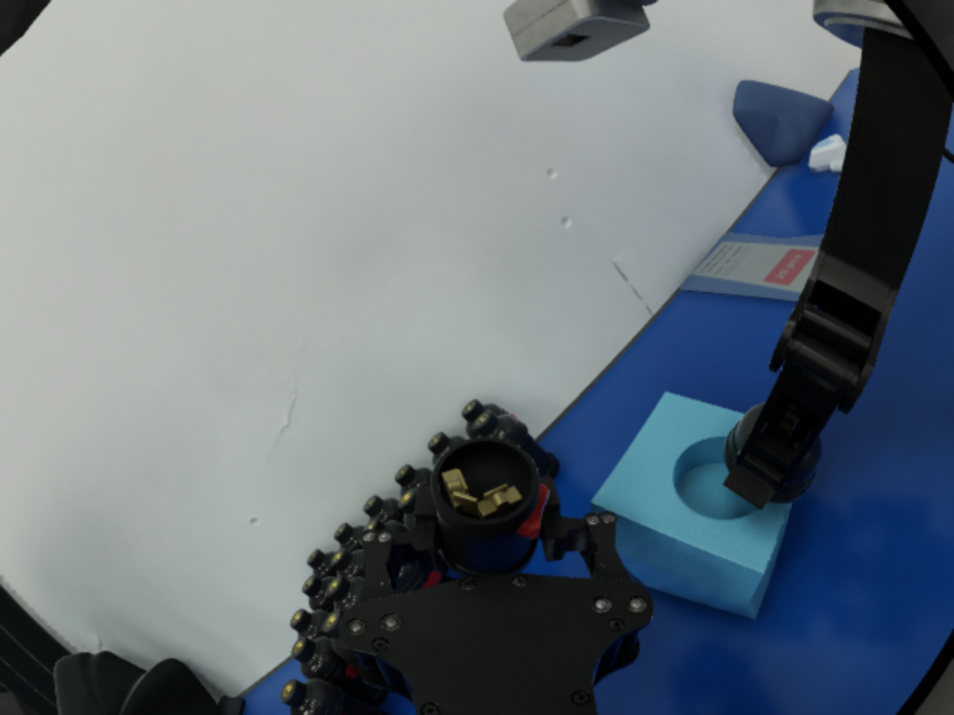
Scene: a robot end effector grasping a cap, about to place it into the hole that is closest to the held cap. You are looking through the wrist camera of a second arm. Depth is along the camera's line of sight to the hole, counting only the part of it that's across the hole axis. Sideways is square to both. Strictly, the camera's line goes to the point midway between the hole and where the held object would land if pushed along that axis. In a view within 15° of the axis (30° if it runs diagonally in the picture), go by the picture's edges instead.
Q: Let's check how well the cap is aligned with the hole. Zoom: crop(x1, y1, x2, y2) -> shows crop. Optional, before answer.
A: crop(630, 350, 900, 620)
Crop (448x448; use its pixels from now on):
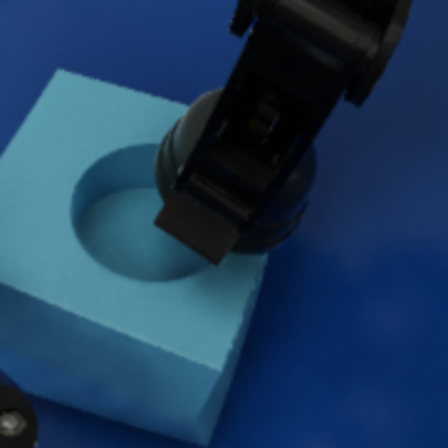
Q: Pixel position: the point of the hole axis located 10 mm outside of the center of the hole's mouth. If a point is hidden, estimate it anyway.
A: [158, 182]
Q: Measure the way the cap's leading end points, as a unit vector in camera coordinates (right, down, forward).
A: [0.02, 0.79, 0.61]
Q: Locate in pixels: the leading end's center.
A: [227, 187]
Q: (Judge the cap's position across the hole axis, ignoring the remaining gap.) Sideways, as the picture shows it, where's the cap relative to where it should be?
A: Too far right
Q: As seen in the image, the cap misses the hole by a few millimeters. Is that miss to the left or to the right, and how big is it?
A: To the right, 17.4 mm
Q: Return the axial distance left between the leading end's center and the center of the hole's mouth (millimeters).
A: 5.1 mm
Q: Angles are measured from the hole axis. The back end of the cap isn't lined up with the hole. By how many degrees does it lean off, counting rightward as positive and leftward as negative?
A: +14°
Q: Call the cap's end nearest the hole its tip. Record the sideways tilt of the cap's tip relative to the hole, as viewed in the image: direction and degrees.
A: Left, 14°
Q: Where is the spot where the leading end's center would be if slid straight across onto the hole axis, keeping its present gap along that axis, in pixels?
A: [156, 195]
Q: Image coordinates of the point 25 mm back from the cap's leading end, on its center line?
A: [269, 114]
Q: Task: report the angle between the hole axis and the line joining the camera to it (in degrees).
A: 38 degrees
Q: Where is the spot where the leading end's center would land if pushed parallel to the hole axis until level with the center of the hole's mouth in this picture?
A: [223, 200]
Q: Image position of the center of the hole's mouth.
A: [154, 208]
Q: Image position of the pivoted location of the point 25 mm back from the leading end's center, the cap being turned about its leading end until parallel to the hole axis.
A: [245, 115]
